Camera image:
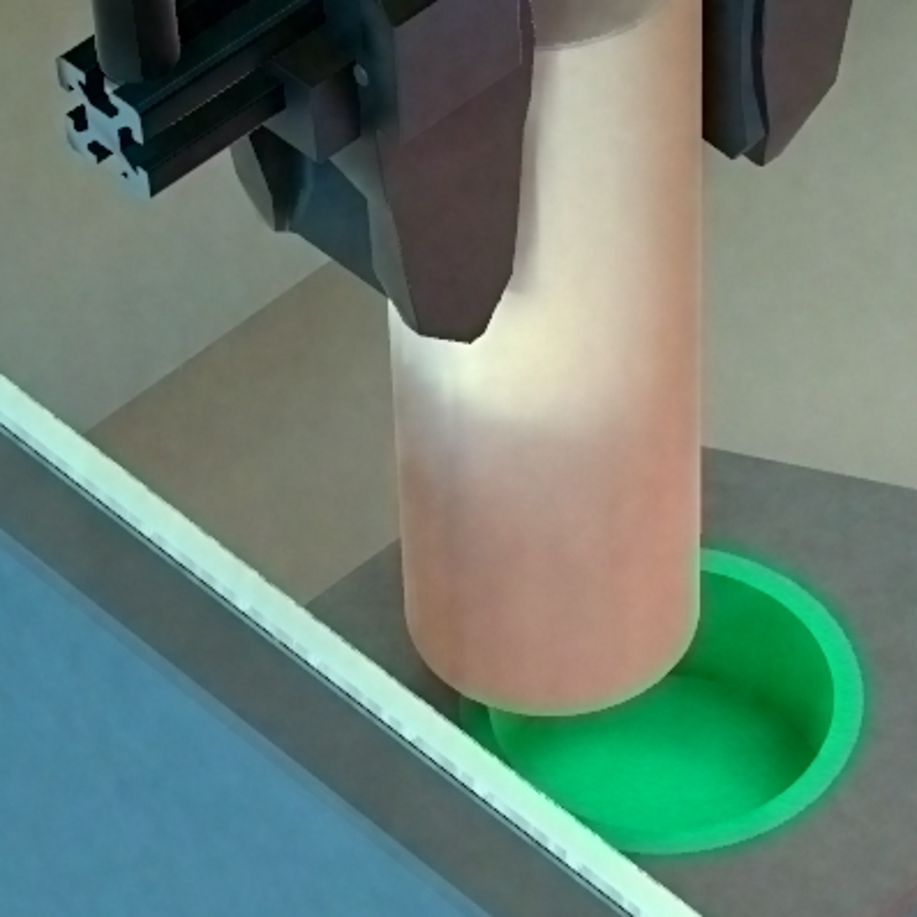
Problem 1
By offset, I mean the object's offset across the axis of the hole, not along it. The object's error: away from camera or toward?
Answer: Away from the camera.
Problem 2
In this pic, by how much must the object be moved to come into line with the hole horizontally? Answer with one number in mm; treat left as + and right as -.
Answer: -11 mm
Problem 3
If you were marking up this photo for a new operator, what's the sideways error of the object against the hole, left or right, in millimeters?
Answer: Left, 11 mm
